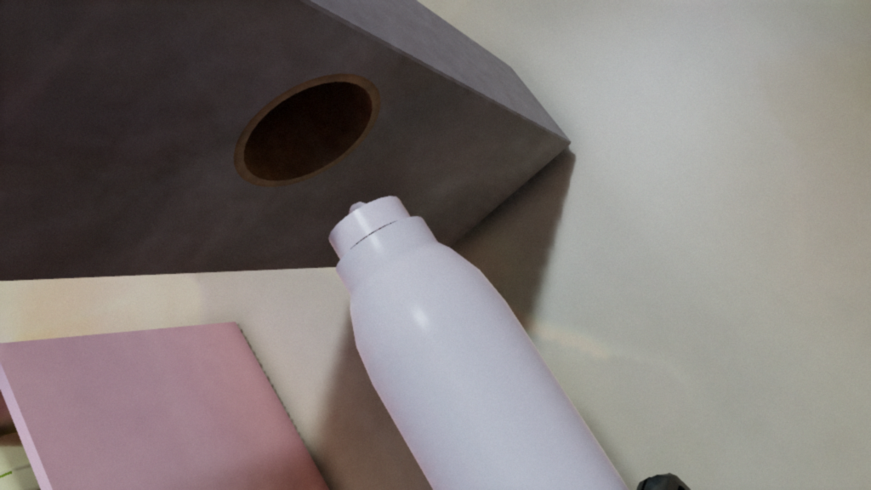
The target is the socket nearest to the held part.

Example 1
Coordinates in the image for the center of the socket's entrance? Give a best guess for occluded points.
(310, 134)
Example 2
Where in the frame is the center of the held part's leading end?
(354, 204)
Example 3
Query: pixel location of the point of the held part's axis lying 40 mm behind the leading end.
(493, 430)
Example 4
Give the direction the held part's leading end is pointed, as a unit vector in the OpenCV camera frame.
[-0.53, -0.82, 0.23]
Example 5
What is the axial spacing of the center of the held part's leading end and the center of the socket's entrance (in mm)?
14.8 mm
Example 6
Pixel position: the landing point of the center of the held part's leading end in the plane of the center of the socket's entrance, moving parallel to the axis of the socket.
(309, 134)
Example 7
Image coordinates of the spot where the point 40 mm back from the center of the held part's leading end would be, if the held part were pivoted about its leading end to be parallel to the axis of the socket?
(497, 427)
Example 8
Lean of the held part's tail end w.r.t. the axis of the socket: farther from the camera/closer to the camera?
farther
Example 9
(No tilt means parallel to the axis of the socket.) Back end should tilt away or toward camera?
toward
